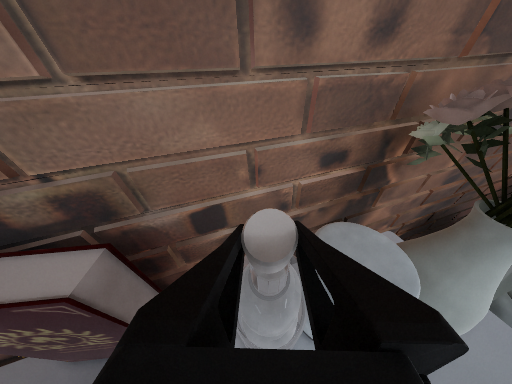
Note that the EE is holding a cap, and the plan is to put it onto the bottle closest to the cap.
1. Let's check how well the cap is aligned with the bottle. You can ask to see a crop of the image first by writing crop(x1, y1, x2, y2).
crop(210, 190, 340, 320)
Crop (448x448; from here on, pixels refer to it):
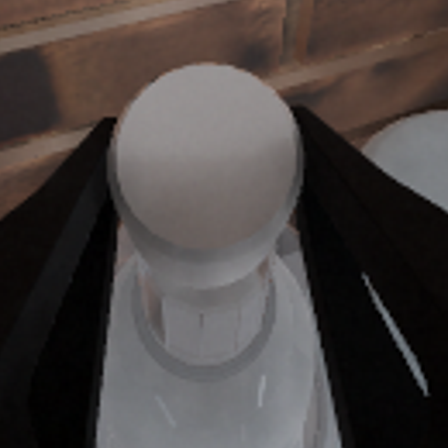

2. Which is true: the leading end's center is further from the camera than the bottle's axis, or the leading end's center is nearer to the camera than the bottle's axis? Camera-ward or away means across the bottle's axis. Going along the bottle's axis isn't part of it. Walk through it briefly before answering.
Leading end at [203, 194], bottle at [203, 239]
Gap along the axis ≈ 8.4 mm
Pushed straight on, it lands at [203, 214]
Its miss has a component of 24.8 px further from the camera
Scale that way ≈ 4.13 px/mm
Offset = 24.8 / 4.13 = 6.0 mm
Final answer: Further

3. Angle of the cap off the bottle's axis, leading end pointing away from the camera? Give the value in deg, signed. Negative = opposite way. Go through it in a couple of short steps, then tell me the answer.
Leading end at [203, 194]
20 mm back along its center line: [204, 166]
If it were straight, that would be at [204, 138]
The difference has a component of 25.1 px nearer to the camera
At about 4.26 px/mm, that's 25.1 / 4.26 = 5.9 mm
Its top leans asin(5.9 / 20) = 17° that way, so its leading end points further from the camera
Final answer: 17
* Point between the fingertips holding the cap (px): [202, 134]
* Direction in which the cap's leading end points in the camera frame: [0.06, 0.56, 0.82]
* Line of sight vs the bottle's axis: 28 degrees
